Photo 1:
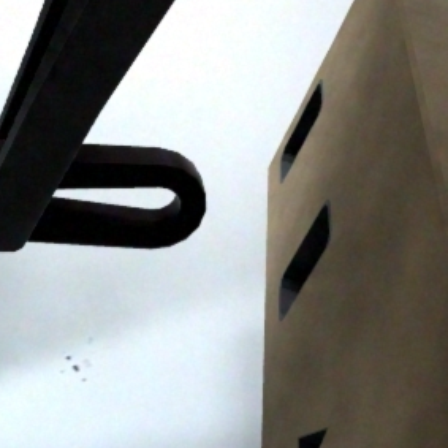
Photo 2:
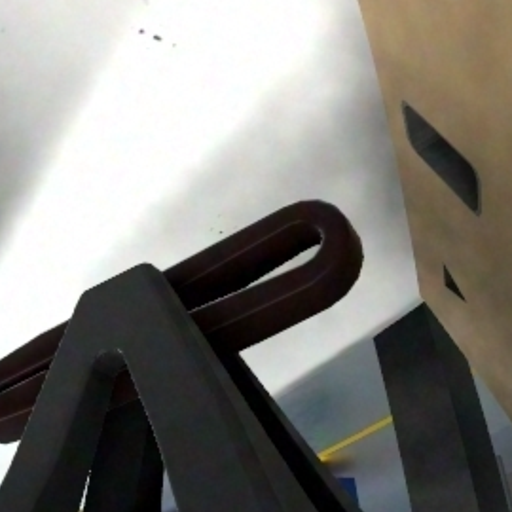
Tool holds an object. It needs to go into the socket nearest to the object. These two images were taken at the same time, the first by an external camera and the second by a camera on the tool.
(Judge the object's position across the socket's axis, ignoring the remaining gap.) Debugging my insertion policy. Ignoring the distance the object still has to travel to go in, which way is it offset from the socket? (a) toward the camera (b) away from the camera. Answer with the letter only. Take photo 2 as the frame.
a
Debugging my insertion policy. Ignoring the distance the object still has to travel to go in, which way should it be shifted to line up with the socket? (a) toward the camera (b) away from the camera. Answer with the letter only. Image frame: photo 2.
b
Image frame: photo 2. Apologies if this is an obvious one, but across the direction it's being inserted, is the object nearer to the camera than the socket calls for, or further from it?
nearer
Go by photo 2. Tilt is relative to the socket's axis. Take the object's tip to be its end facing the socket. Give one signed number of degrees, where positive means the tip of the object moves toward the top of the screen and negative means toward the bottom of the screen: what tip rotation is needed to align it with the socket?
3
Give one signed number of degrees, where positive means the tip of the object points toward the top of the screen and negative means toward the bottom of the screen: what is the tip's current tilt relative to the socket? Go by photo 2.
-3
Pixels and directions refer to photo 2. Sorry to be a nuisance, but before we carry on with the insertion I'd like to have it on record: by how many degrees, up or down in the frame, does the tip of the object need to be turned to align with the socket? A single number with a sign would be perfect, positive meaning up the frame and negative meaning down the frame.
+3°
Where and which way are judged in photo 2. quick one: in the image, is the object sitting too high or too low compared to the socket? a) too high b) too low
b
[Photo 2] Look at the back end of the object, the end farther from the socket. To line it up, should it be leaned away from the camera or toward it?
Toward it
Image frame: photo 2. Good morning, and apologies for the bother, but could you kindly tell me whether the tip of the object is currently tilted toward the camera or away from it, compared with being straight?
Toward
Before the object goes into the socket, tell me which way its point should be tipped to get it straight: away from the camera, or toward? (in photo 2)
Away
